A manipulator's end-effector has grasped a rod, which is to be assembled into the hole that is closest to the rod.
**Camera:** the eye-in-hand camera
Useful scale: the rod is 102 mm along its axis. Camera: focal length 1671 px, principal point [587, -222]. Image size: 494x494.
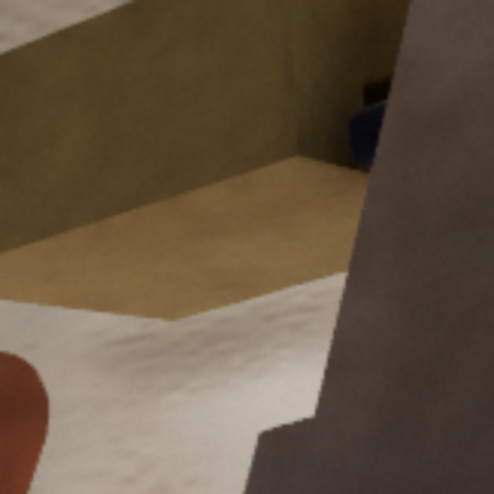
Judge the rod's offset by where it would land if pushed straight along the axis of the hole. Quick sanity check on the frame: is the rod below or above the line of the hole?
Below

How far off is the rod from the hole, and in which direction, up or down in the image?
2 mm down

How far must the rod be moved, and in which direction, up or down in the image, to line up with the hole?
2 mm up

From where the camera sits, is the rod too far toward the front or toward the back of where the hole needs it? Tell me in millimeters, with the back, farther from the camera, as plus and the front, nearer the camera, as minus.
-5 mm

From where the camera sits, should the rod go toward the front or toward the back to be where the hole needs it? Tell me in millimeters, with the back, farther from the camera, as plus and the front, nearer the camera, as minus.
+5 mm
